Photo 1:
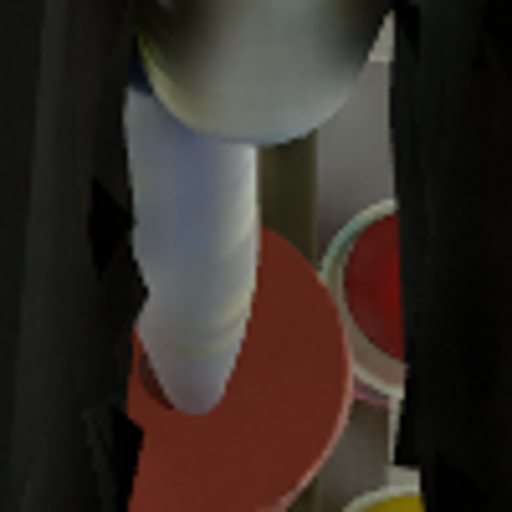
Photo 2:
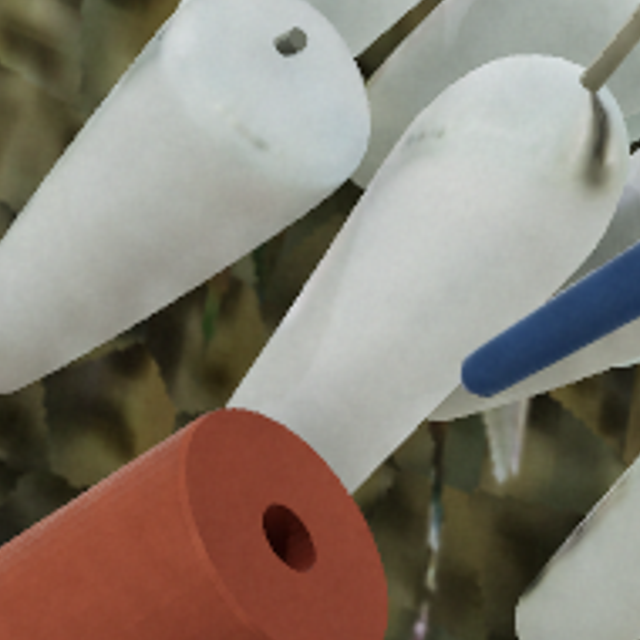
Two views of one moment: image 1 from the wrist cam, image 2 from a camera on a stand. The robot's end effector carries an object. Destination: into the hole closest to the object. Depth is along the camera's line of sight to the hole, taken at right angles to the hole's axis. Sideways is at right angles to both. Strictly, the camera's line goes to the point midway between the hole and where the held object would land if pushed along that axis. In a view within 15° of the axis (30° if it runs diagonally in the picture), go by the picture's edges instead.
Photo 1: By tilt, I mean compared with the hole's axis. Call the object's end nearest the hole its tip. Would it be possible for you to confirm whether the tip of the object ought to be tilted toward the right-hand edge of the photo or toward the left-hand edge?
It ought to be tilted toward the right-hand edge.

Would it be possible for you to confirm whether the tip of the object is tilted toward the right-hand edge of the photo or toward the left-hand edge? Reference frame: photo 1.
It is tilted toward the left-hand edge.

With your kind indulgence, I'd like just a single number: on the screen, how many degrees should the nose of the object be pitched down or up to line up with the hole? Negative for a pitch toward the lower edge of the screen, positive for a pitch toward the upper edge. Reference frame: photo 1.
+4°

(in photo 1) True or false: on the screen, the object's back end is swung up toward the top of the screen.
True

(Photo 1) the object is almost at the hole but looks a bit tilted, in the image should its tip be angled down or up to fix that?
its tip should be angled up.

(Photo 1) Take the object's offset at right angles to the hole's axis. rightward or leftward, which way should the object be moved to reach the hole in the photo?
leftward

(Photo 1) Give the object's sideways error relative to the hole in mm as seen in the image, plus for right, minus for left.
+2 mm

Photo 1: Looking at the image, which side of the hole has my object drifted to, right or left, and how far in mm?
Right, 2 mm

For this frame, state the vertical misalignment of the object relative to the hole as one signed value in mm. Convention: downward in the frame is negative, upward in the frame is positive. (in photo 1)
-2 mm

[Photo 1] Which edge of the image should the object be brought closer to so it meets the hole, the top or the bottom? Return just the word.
top

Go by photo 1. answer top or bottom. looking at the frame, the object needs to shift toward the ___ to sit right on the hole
top
